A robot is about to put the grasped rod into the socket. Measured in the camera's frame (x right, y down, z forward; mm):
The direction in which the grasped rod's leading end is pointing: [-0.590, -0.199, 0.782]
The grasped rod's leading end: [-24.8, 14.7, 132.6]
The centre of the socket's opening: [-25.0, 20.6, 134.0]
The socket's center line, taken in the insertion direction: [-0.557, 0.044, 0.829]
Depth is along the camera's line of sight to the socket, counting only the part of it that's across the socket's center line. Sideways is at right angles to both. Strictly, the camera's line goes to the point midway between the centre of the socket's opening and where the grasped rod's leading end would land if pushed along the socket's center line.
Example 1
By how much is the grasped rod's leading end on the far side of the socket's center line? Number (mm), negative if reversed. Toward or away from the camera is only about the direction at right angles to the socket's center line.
-2

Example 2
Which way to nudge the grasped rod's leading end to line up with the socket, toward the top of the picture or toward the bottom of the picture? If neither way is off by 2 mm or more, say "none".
Down

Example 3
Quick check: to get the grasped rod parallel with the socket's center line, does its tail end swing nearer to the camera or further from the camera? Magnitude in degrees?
Nearer, 6 degrees

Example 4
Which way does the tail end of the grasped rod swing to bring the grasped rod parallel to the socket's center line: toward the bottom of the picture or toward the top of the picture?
Up
